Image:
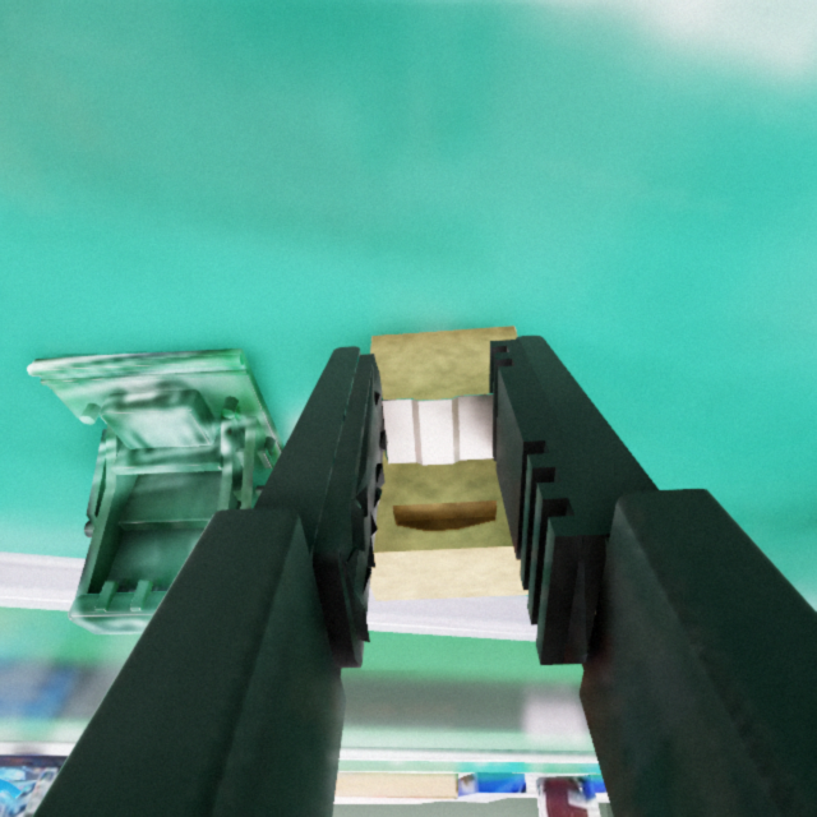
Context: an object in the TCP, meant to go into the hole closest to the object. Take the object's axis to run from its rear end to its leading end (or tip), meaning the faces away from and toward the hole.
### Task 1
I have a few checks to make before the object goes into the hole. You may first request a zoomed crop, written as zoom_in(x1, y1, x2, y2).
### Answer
zoom_in(320, 320, 580, 580)
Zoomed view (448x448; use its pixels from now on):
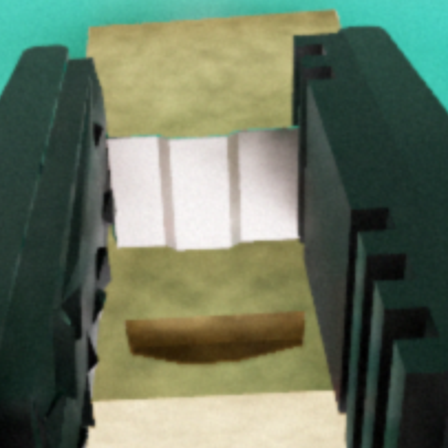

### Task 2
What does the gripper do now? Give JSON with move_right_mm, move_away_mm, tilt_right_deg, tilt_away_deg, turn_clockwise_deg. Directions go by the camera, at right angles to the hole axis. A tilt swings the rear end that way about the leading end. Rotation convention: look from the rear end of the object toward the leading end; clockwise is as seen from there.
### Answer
{"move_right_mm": -0.1, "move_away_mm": 1.7, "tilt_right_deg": 0, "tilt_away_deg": -25, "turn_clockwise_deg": 0}
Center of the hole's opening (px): [215, 338]
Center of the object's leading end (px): [211, 239]
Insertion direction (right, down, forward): [0.08, 0.65, 0.75]
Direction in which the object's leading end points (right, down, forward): [0.07, 0.91, 0.41]
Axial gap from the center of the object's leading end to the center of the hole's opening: 21 mm
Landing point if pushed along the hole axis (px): [217, 353]
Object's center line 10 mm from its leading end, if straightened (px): [208, 165]
